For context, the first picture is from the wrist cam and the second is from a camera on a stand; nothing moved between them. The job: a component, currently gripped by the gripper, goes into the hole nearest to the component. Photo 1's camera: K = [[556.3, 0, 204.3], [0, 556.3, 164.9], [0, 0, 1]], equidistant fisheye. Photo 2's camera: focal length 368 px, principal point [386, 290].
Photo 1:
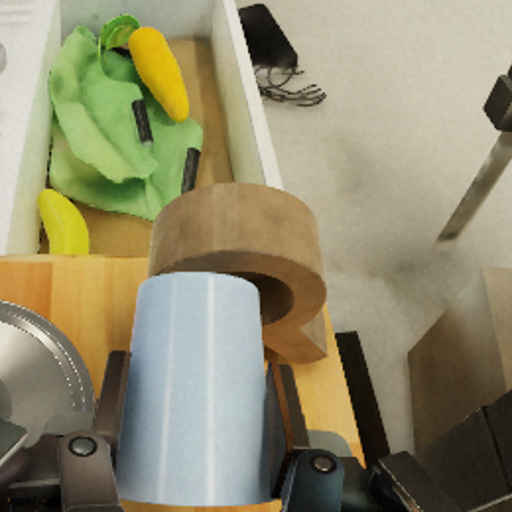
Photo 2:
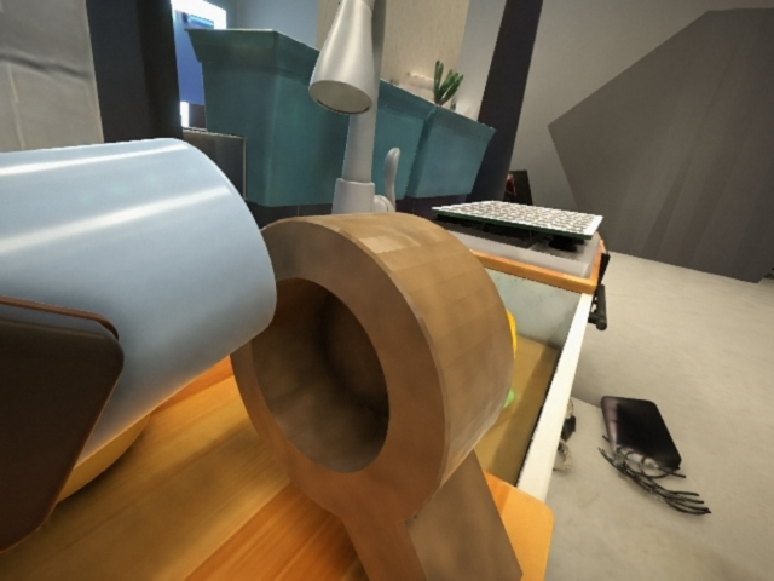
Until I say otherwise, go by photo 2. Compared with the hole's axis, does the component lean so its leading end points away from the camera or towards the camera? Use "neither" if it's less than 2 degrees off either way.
towards
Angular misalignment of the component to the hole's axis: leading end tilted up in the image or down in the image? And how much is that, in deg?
up, 14 degrees
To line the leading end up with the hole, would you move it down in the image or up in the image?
down
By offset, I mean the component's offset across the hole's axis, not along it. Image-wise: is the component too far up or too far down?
Too far up
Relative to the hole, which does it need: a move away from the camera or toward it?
toward
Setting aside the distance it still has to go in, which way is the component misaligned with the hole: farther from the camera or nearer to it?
Farther
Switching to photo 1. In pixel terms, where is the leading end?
[198, 289]
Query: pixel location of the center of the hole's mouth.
[236, 303]
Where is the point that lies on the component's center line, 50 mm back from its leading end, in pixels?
[193, 447]
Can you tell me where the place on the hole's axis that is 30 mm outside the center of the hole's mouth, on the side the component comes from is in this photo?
[237, 377]
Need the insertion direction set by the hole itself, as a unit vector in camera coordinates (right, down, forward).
[0.02, -0.71, 0.70]
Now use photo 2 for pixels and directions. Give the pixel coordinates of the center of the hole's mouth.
[309, 376]
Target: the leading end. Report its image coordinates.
[214, 243]
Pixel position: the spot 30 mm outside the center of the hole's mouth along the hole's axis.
[157, 451]
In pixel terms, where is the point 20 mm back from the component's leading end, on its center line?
[95, 289]
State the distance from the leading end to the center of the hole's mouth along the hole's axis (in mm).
11.4 mm
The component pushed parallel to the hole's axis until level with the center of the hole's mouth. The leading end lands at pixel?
[265, 237]
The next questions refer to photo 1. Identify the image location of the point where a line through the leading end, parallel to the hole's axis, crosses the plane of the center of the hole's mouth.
[199, 259]
